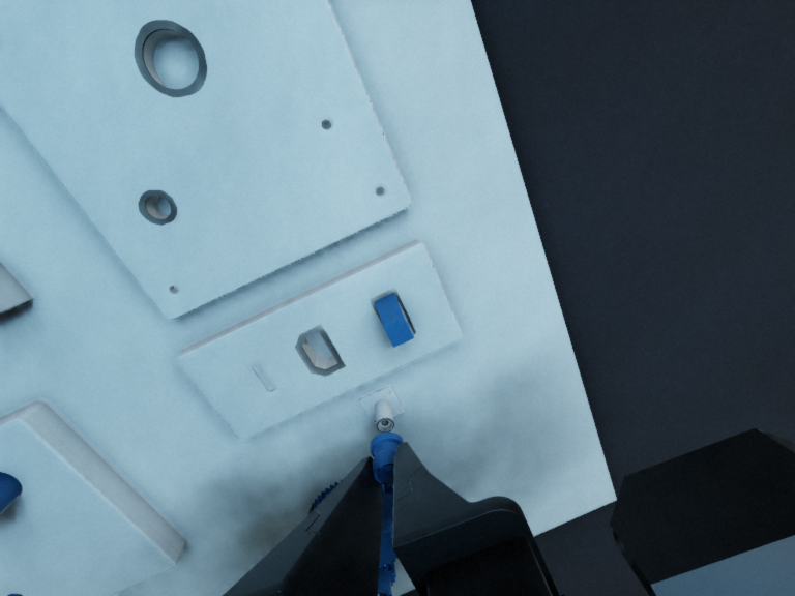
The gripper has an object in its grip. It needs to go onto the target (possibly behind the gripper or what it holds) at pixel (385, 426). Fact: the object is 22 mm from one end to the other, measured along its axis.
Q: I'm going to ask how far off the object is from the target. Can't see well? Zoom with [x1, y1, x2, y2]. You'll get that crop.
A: [340, 380, 450, 490]
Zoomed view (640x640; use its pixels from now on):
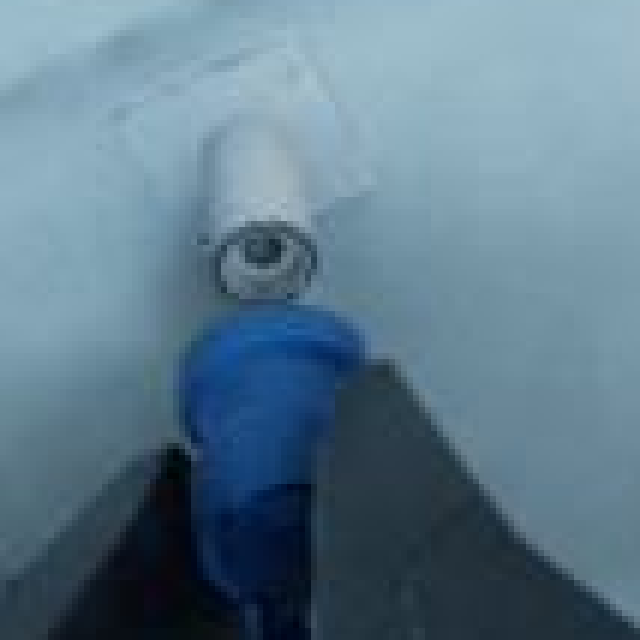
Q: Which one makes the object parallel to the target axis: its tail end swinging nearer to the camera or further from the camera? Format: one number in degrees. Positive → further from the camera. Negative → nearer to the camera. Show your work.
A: If it were straight, the object would be seen about 42° from end-on
It's seen about 50° from end-on
Its tail end leans 50 - 42 = 8° further from the camera, so its leading end points nearer to the camera
Answer: -8
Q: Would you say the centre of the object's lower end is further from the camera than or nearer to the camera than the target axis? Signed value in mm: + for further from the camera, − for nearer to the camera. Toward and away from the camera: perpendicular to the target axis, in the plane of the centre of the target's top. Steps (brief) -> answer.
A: Leading end at (272,368), target at (265,267)
Gap along the axis ≈ 11.9 mm
Pushed straight on, it lands at (257,264)
Its miss has a component of 4.9 px nearer to the camera
Scale that way ≈ 10.09 px/mm
Offset = 4.9 / 10.09 = 0.5 mm
Answer: -0.5
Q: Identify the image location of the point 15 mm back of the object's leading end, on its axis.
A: (293,543)
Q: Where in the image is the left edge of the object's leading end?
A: (175,384)
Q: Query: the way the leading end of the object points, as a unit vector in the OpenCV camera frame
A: [-0.12, -0.46, 0.88]
